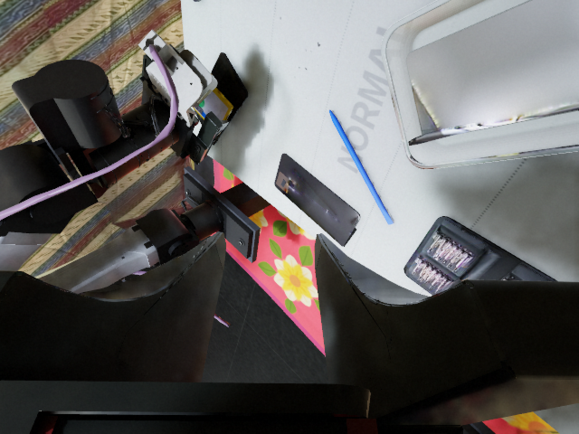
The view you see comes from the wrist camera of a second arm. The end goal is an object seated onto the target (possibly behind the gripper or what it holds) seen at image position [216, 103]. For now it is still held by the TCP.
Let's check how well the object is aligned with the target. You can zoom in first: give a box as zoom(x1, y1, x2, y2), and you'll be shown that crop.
zoom(150, 10, 310, 170)
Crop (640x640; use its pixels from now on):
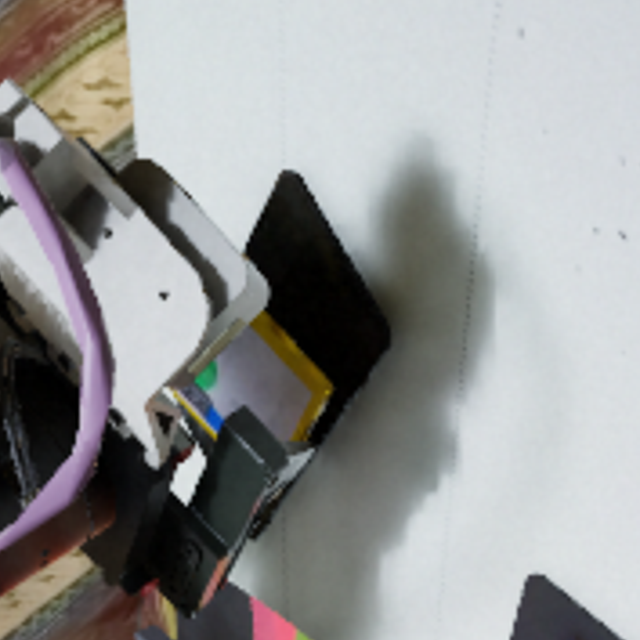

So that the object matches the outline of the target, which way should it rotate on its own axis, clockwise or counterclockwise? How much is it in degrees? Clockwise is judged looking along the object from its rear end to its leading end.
2 deg clockwise

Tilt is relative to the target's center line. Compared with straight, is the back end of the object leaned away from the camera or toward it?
Toward the camera

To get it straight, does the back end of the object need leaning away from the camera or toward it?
Away from the camera

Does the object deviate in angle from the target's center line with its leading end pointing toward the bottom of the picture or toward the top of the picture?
Up

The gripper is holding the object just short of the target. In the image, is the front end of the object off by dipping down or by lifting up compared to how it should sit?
up

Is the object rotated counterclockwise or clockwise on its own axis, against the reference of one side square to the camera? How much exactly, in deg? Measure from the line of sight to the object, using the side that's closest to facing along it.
19 deg counterclockwise

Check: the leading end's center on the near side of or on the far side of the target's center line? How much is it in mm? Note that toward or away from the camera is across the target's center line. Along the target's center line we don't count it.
Unclear from this view: somewhere between 14.0 mm to the near side and 3.0 mm to the near side. I'd look again from closer, or from another side.
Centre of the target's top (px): [266, 376]
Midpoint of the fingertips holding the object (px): [250, 372]
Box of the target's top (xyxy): [168, 158, 391, 544]
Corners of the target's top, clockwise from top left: [283, 158], [391, 340], [252, 544], [168, 403]
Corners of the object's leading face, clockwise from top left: [208, 246], [335, 386], [278, 496], [167, 376]
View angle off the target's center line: 58 deg
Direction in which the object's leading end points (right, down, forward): [0.59, -0.63, 0.51]
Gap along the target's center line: 12.6 mm
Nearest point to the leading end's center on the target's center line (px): [239, 383]
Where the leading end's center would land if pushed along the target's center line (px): [273, 373]
